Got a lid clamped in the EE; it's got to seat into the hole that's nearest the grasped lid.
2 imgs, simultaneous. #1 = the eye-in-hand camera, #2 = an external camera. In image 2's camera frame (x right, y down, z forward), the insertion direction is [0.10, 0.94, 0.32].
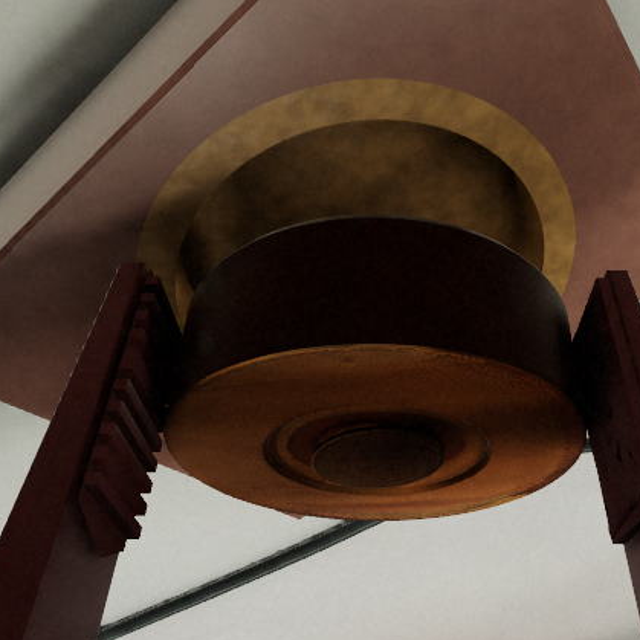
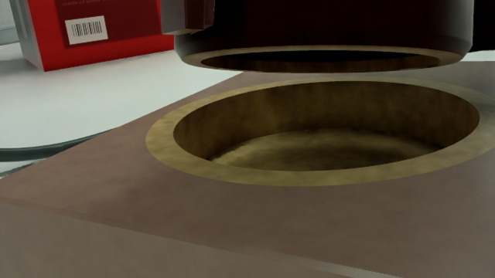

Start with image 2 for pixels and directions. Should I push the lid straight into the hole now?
No. Swing the lid's tail end 4.0° to the left and 15.8° nearer to the camera, pivoting on its leading end. Then push it straight in.
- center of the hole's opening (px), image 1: [370, 293]
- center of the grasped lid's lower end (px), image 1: [381, 336]
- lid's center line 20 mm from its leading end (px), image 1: [380, 418]
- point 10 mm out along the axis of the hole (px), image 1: [377, 322]
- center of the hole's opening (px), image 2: [318, 114]
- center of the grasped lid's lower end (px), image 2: [316, 63]
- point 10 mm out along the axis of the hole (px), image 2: [317, 80]
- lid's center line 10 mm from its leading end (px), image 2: [317, 28]
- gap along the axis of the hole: 14.9 mm
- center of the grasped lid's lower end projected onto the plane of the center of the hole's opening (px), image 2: [319, 114]
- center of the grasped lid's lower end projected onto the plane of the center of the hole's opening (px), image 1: [370, 292]

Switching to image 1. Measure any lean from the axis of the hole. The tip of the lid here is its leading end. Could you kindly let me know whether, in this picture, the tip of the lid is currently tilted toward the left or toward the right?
The tip is tilted toward the right.

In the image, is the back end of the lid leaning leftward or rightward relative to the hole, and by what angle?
Leftward, 13.0°
